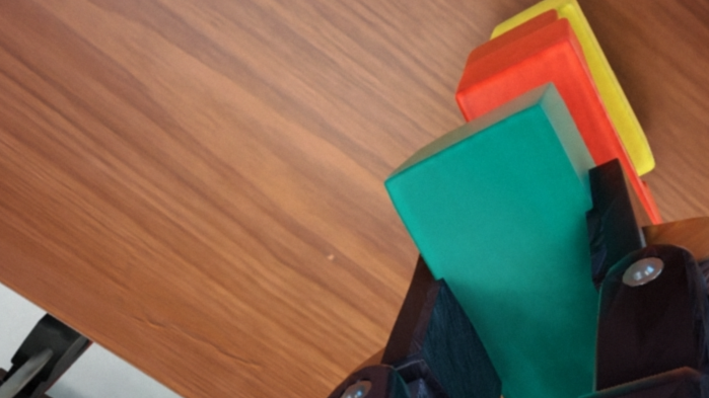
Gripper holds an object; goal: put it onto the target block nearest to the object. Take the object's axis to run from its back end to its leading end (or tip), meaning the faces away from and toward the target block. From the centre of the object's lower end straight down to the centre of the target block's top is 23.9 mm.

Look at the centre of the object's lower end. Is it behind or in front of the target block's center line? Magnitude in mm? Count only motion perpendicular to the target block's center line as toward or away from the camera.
Behind, 3.0 mm
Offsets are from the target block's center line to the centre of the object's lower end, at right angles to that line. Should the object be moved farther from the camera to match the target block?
No
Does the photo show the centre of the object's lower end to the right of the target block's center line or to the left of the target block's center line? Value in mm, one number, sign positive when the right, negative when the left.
-2.6
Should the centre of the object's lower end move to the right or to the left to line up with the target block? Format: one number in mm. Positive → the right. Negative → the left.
2.6
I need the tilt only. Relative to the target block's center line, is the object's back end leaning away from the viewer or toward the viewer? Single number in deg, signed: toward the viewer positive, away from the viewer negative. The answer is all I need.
8
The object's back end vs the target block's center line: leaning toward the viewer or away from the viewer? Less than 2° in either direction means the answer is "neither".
Toward
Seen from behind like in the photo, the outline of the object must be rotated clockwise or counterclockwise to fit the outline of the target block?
clockwise
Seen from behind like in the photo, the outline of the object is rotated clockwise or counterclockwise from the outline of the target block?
counterclockwise
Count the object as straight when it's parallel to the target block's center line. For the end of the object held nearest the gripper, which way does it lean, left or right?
left
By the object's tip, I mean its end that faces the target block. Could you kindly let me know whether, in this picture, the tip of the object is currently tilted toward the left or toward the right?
The tip is tilted toward the right.
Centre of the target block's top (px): (566, 181)
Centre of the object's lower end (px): (556, 243)
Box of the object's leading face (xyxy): [423, 78, 686, 390]
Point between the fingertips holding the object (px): (543, 244)
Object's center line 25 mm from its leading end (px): (547, 295)
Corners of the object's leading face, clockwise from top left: (423, 144), (552, 78), (686, 340), (559, 390)
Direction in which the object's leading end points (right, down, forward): [0.14, -0.24, 0.96]
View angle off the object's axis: 21°
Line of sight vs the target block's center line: 23°
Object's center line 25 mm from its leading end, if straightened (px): (557, 314)
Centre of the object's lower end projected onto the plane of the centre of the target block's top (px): (555, 193)
